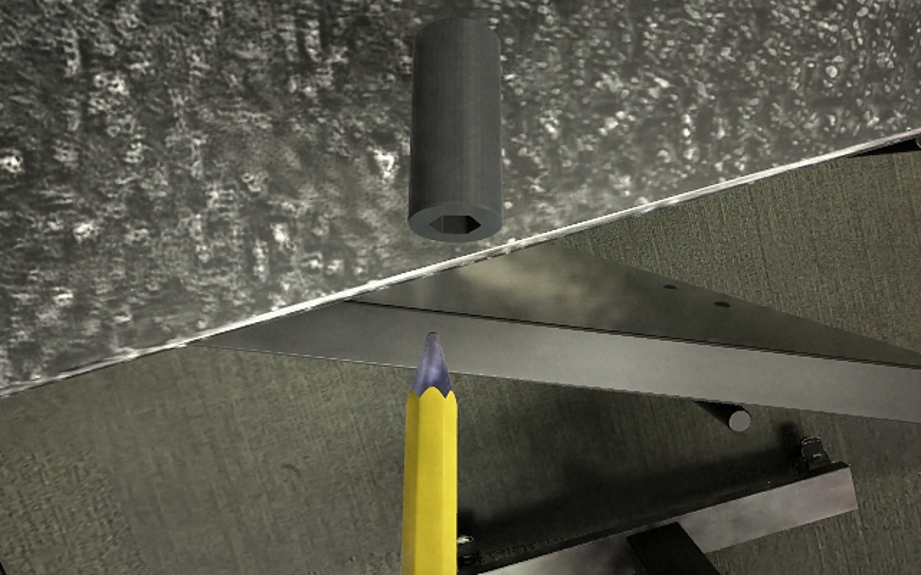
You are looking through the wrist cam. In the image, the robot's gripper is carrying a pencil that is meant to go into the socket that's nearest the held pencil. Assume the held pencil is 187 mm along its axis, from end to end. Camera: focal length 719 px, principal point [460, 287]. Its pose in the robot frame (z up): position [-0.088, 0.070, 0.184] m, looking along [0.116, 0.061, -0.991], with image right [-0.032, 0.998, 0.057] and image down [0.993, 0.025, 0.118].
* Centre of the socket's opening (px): [455, 224]
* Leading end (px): [432, 333]
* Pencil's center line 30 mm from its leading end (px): [429, 531]
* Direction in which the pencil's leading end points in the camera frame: [0.00, -0.90, 0.44]
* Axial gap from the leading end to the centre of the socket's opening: 20.4 mm
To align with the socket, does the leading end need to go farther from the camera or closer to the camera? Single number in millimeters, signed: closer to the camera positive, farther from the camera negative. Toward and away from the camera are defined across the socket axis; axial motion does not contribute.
-3.4
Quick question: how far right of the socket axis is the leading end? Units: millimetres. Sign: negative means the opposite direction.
-3.5
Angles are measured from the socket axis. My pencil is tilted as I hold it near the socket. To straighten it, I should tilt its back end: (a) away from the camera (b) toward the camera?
a
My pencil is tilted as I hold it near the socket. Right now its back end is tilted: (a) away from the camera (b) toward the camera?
b
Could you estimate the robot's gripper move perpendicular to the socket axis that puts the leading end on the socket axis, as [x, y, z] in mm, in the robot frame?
[1.4, 3.6, -3.0]
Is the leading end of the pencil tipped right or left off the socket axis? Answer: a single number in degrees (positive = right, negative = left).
0
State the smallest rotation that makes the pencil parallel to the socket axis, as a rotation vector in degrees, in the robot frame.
[0, 7, 0]
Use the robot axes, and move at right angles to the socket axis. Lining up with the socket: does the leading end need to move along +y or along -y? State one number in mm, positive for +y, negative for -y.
3.6
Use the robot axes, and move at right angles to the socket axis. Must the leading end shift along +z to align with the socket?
No
